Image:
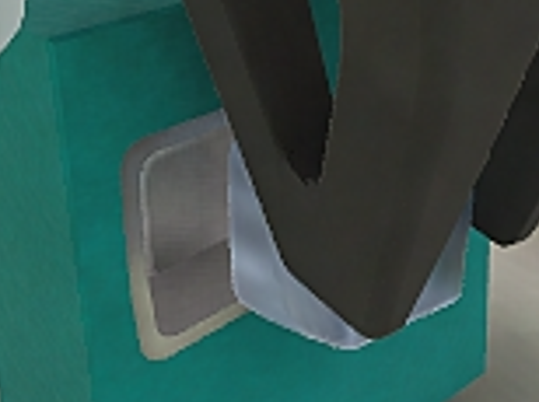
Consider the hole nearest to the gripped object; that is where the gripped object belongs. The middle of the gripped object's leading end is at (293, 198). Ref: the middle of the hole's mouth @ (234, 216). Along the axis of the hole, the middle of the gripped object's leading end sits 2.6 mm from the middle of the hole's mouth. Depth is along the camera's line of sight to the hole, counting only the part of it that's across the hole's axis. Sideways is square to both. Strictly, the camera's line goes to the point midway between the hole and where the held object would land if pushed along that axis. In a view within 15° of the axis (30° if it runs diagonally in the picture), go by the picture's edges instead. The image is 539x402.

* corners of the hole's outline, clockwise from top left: (135, 159), (307, 94), (313, 262), (155, 346)
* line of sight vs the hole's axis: 46°
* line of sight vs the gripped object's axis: 45°
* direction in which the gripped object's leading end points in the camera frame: [-0.79, -0.21, 0.58]
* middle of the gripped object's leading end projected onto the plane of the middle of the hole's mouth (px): (276, 191)
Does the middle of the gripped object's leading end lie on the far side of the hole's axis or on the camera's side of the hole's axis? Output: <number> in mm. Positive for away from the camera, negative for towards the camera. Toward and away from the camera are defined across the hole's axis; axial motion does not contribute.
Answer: +4
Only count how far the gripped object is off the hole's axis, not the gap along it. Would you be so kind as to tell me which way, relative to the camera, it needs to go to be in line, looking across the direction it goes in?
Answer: Toward the camera
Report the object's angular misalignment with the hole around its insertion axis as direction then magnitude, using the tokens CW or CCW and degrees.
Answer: CW 8
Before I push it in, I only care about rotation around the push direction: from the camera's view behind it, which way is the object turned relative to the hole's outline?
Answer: Clockwise
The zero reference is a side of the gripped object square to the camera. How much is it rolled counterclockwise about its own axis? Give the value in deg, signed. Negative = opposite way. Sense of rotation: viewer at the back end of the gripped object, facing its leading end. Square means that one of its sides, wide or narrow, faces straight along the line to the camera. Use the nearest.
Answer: +29
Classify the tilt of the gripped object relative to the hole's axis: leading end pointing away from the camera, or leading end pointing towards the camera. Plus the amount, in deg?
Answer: away, 3°
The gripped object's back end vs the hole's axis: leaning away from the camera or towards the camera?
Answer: towards
